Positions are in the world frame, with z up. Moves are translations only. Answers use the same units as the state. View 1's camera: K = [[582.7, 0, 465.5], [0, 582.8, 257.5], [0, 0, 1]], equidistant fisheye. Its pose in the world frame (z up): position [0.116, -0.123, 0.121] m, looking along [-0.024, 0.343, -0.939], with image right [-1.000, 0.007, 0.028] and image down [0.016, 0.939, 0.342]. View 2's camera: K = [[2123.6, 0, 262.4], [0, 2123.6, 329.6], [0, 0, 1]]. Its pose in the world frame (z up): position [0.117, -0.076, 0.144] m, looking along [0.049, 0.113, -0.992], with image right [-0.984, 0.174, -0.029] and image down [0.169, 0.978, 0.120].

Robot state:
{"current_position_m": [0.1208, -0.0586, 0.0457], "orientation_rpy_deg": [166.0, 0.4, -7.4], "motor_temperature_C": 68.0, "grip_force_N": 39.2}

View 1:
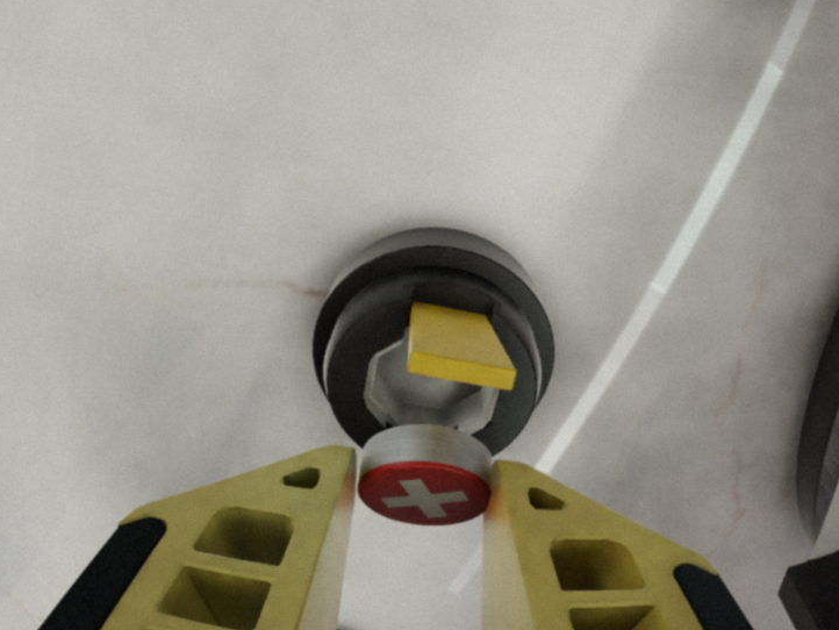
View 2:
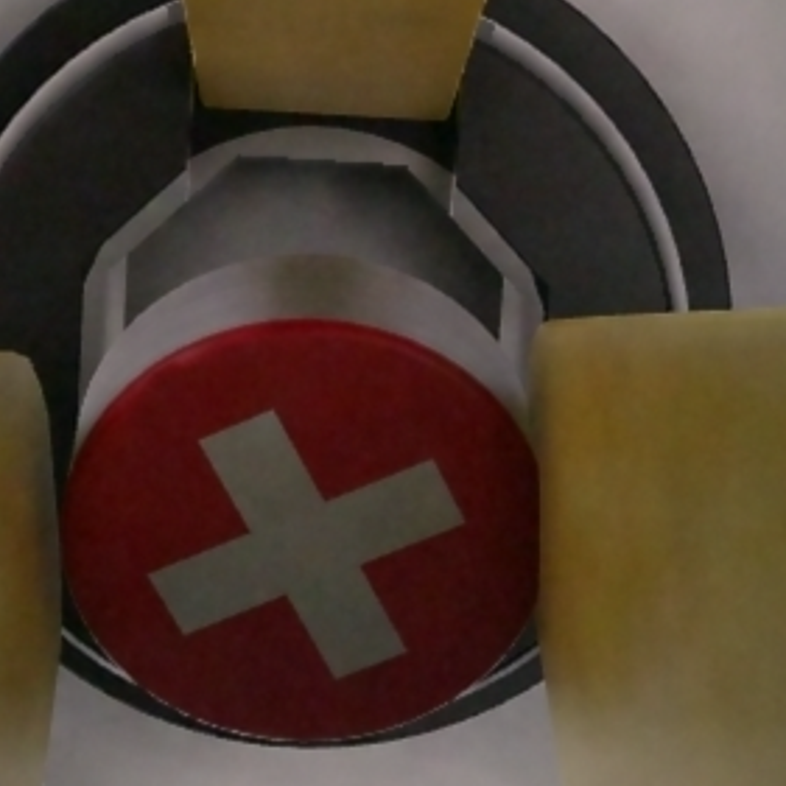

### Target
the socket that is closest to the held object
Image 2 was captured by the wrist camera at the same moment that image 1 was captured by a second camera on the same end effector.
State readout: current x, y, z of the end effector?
[0.1208, -0.0586, 0.0457]

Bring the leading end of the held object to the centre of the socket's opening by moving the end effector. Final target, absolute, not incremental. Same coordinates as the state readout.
[0.1208, -0.0586, 0.0280]

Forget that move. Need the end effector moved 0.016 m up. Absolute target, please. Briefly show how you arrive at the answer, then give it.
Now at [0.1208, -0.0586, 0.0457]
Move by [0.0000, 0.0000, 0.0160]
x: 0.1208 + 0.0000 = 0.1208
y: -0.0586 + 0.0000 = -0.0586
z: 0.0457 + 0.0160 = 0.0617
Answer: [0.1208, -0.0586, 0.0617]
